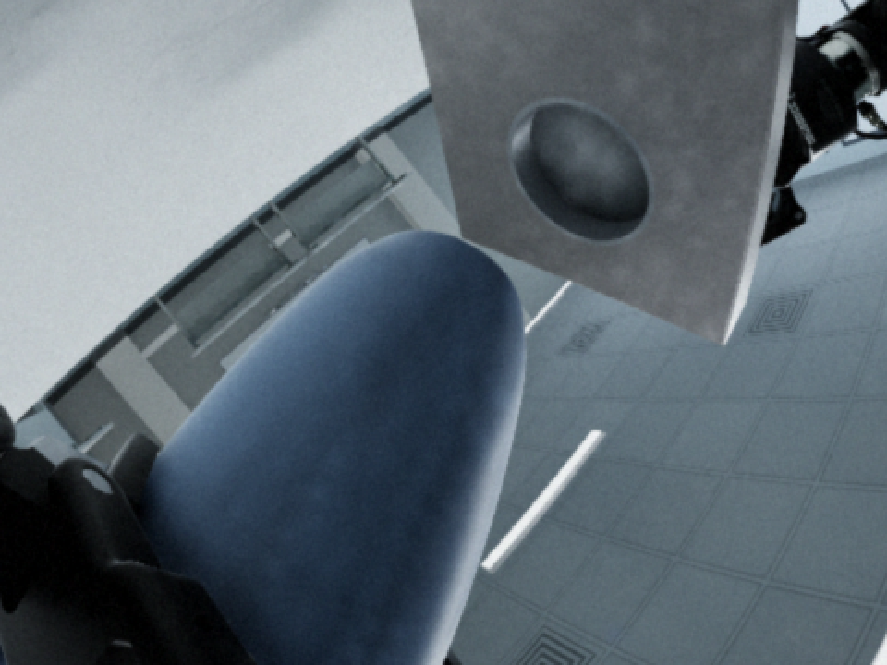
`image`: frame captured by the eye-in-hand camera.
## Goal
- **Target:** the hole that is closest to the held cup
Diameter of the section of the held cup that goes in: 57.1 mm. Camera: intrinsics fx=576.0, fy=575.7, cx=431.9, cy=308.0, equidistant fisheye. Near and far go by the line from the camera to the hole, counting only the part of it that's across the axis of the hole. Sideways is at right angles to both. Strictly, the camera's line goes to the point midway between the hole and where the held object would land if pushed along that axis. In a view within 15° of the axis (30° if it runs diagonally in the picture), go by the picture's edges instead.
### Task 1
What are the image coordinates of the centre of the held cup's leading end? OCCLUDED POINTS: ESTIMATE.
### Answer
[443, 293]
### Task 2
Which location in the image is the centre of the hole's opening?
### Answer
[577, 175]
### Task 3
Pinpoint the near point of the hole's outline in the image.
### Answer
[620, 132]
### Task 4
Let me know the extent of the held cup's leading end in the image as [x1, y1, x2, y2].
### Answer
[369, 227, 524, 349]
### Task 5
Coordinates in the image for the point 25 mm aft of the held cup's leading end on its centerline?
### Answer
[407, 359]
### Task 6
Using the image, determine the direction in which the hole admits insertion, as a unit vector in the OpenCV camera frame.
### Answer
[0.64, -0.63, 0.44]
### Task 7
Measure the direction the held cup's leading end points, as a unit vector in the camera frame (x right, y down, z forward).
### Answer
[0.39, -0.70, 0.60]
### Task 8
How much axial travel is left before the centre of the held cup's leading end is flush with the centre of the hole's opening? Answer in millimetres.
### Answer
86.4 mm
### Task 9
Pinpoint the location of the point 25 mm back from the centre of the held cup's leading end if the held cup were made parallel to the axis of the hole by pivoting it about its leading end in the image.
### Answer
[384, 351]
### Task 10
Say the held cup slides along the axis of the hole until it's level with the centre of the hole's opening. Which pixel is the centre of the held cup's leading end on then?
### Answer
[591, 150]
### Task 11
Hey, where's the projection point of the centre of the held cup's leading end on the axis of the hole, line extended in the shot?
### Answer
[435, 316]
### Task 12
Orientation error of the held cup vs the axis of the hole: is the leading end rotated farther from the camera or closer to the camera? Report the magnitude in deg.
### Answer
12° farther
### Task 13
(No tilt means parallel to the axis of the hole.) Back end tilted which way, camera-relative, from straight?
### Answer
Toward the camera.
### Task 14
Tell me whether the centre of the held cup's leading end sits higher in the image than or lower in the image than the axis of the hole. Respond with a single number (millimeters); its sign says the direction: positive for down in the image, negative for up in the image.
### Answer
-3.1
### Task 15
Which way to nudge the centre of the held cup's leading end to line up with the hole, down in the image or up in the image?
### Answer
Down
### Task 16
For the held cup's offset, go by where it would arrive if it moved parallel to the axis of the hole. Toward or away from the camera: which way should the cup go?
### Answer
Away from the camera
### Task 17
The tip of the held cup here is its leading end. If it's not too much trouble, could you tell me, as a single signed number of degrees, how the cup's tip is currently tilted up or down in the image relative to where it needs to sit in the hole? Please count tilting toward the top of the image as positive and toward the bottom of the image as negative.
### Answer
+13°
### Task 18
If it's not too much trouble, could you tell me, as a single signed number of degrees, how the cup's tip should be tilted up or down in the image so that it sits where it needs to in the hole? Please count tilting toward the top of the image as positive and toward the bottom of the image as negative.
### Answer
-13°
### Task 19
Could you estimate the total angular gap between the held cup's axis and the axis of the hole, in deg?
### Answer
18
